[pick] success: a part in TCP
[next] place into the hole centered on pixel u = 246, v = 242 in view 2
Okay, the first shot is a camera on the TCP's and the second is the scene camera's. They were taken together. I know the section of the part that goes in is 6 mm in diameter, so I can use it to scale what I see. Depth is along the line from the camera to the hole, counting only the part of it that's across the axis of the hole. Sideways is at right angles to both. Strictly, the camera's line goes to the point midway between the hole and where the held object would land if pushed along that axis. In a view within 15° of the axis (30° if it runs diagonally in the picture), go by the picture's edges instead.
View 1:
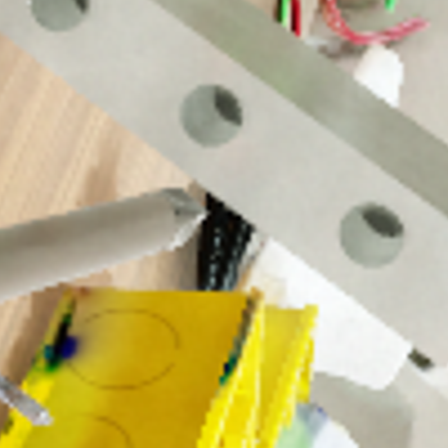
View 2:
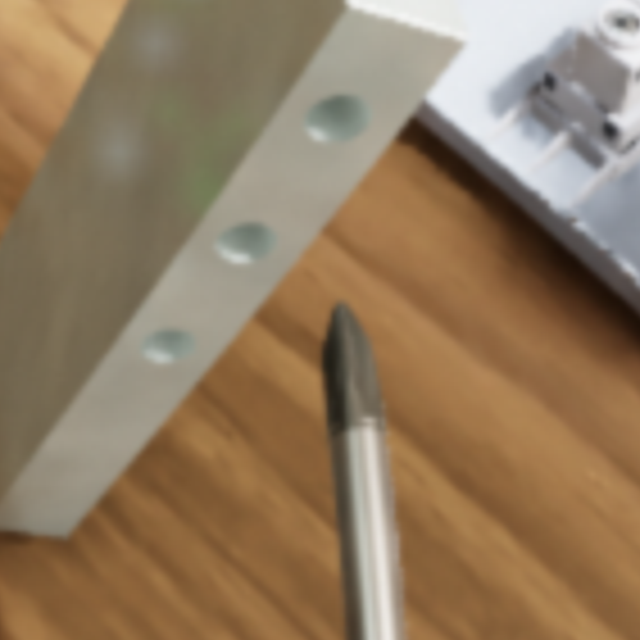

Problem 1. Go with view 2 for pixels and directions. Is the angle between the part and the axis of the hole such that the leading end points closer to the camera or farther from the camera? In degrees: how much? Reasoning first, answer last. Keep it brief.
Leading end at [340, 303]
30 mm back along its center line: [371, 585]
If it were straight, that would be at [387, 569]
The difference has a component of 16.6 px farther from the camera
At about 4.16 px/mm, that's 16.6 / 4.16 = 4.0 mm
Its rear end leans asin(4.0 / 30) = 8° that way, so its leading end points closer to the camera
=> closer, 8 degrees
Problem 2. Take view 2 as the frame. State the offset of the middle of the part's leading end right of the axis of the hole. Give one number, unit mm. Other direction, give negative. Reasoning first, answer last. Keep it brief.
Leading end at [340, 303], hole at [246, 242]
Gap along the axis ≈ 10.2 mm
Pushed straight in, it lands at [323, 225]
Its miss has a component of 79.4 px right
Scale that way ≈ 9.06 px/mm
Offset = 79.4 / 9.06 = 8.8 mm
=> 8.8
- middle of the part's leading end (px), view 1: [198, 209]
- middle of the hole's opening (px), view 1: [210, 115]
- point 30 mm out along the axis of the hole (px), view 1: [152, 150]
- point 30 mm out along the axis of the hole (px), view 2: [286, 489]
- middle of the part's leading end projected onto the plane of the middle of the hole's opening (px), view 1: [216, 195]
